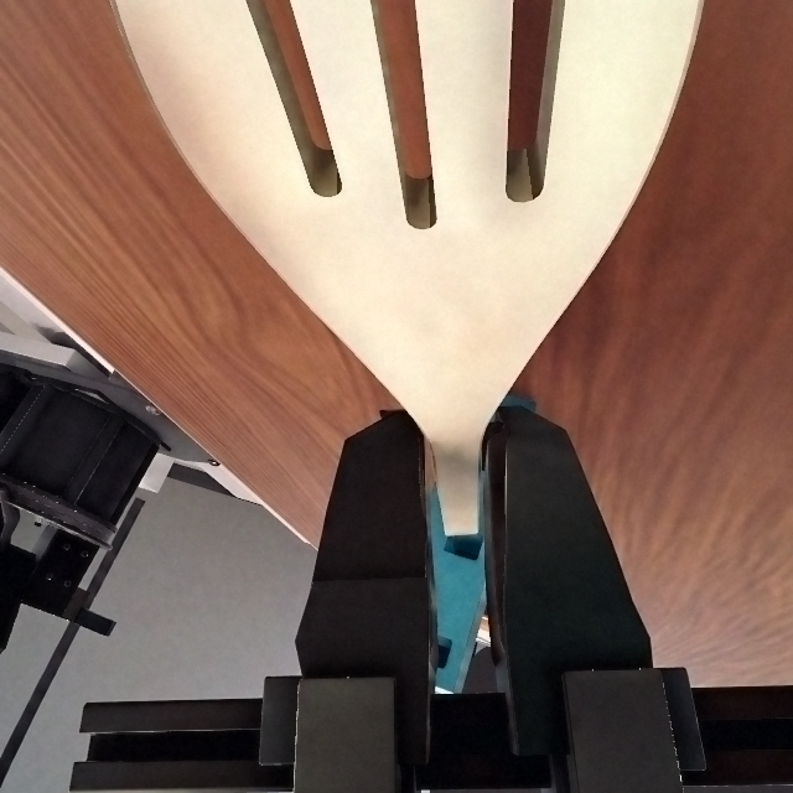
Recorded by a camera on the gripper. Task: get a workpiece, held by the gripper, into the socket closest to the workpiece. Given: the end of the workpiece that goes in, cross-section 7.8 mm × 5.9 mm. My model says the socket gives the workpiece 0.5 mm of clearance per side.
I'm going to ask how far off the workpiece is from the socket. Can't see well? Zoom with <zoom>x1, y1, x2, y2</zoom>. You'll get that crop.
<zoom>390, 470, 520, 600</zoom>
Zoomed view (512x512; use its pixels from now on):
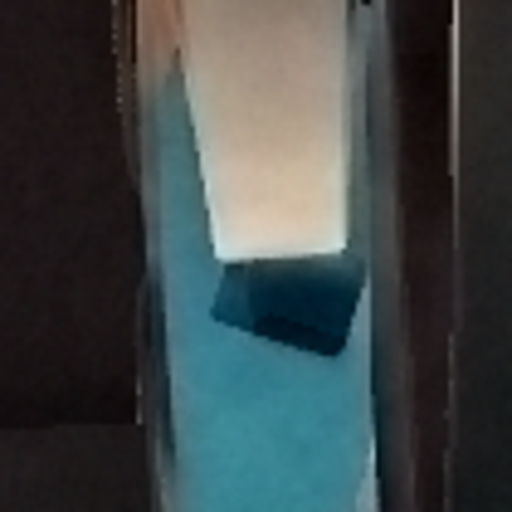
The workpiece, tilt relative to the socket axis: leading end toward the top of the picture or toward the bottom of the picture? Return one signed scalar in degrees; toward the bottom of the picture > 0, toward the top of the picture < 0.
-4
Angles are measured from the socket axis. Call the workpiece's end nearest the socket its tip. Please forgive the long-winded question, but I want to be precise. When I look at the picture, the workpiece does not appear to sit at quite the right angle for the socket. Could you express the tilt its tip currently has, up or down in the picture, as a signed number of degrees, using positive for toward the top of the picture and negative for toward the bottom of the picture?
+4°
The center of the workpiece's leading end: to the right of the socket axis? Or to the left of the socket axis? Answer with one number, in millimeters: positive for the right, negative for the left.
-0.1
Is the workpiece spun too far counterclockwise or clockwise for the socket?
Counterclockwise
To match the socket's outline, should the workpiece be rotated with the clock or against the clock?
with
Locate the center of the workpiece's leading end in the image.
(277, 212)
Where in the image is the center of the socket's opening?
(289, 290)
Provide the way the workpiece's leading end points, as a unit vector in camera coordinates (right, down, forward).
[0.12, 0.39, 0.91]
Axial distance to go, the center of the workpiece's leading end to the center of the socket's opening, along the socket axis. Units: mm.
Hard to tell when looking along the axis: roughly 7 to 26 mm. A side view would help.
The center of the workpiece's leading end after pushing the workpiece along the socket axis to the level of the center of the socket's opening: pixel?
(288, 289)
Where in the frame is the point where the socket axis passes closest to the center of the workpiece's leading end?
(278, 212)
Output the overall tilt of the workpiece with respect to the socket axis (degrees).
4°
